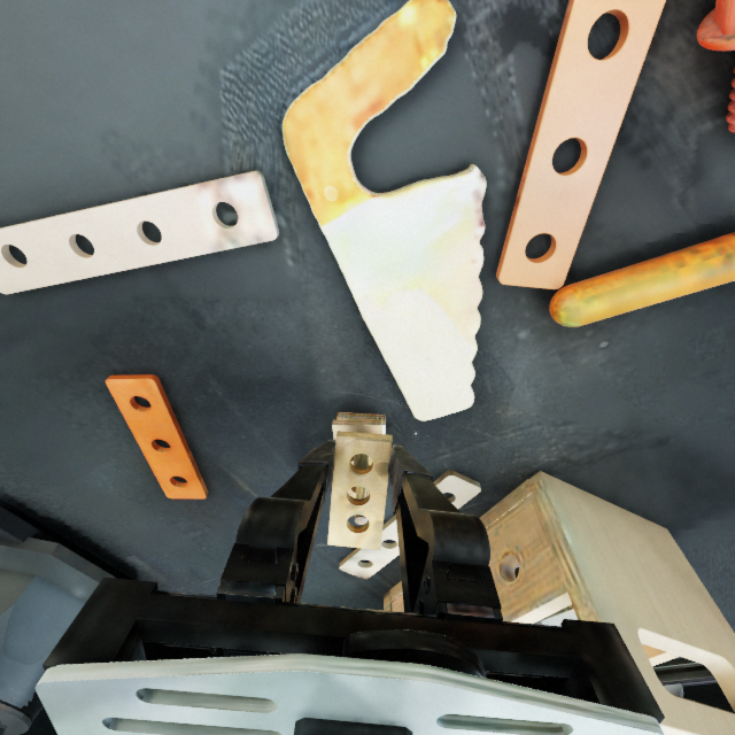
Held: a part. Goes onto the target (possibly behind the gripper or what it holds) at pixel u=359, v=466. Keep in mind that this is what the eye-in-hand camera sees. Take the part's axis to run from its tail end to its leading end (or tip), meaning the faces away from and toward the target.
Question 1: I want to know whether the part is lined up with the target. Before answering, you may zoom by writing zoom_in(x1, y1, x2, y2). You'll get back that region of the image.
zoom_in(200, 320, 500, 620)
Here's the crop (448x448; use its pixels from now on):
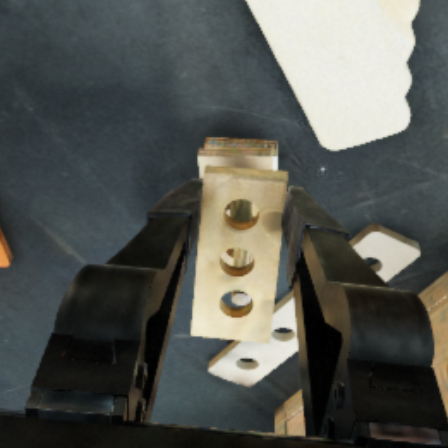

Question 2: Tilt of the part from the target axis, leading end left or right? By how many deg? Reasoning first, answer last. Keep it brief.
Leading end at (237, 253)
10 mm back along its center line: (235, 271)
If it were straight, that would be at (235, 277)
The difference has a component of 0.1 px right
At about 2.86 px/mm, that's 0.1 / 2.86 = 0.0 mm
Its tail end leans asin(0.0 / 10) = 0° that way
Final answer: 0°

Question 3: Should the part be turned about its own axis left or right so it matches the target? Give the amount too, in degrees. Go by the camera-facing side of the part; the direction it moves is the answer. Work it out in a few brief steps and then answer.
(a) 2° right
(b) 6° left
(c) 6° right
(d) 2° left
Across its leading end, its midline runs from (196, 250) to (277, 256)
Matched to the target, that would run from (196, 254) to (278, 252)
So it's rolled about 6° right
Final answer: b

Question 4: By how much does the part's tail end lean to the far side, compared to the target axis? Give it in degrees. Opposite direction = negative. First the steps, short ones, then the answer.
If it were straight, the part would be seen about 52° from end-on
It's seen about 38° from end-on
Its tail end leans 52 - 38 = 14° to the near side, so its leading end points to the far side
Final answer: -14

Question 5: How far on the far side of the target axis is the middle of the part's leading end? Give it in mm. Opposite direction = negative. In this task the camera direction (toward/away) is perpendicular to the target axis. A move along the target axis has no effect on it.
-14.1

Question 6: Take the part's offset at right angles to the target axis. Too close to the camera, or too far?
Too close.

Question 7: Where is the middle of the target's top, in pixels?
(239, 218)

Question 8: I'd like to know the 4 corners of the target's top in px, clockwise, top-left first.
(196, 156), (273, 156), (275, 270), (210, 270)

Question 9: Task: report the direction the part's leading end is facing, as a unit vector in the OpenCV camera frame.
[0.02, -0.34, 0.94]

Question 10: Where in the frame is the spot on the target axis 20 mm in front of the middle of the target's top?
(236, 258)

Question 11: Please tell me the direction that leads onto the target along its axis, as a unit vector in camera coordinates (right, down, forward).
[0.04, -0.57, 0.82]

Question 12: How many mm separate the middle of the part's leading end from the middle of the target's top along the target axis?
28.7 mm

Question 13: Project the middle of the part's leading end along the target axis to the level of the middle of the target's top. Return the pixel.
(241, 194)

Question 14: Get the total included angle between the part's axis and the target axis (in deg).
15
